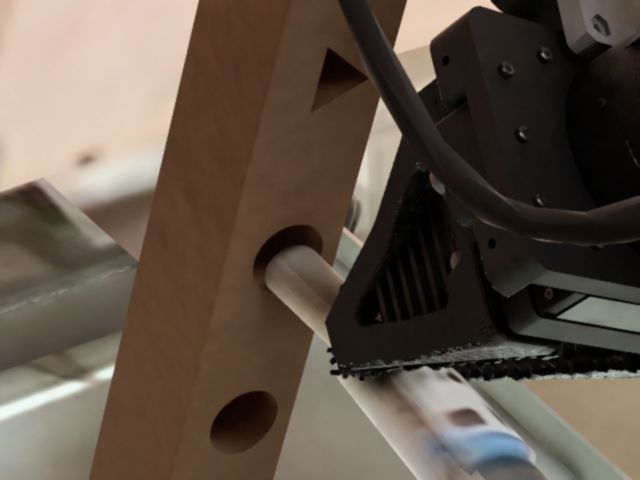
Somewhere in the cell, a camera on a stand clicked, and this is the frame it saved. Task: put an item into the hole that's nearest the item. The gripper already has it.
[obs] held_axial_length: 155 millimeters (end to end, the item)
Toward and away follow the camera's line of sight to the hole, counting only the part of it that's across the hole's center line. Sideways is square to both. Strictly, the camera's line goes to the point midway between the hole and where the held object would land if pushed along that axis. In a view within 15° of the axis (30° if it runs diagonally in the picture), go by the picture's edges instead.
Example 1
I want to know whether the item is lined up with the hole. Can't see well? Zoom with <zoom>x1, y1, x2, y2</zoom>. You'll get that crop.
<zoom>200, 170, 370, 340</zoom>
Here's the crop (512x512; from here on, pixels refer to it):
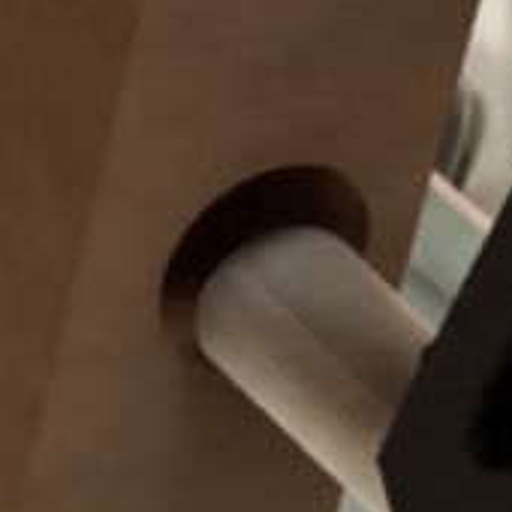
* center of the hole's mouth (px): (265, 266)
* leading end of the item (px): (276, 298)
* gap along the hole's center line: 3 mm
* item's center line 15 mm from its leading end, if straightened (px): (365, 381)
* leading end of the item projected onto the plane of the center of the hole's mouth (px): (259, 282)

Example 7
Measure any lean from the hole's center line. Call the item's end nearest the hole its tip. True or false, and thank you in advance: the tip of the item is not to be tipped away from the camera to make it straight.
True

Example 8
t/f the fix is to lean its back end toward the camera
false

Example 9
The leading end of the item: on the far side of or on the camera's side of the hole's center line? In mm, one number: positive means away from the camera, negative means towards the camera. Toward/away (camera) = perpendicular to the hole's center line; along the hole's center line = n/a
+1

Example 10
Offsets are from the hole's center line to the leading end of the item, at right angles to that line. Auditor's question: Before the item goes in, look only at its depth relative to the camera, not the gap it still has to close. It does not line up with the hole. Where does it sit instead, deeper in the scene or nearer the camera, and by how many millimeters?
Deeper in the scene, 1 mm
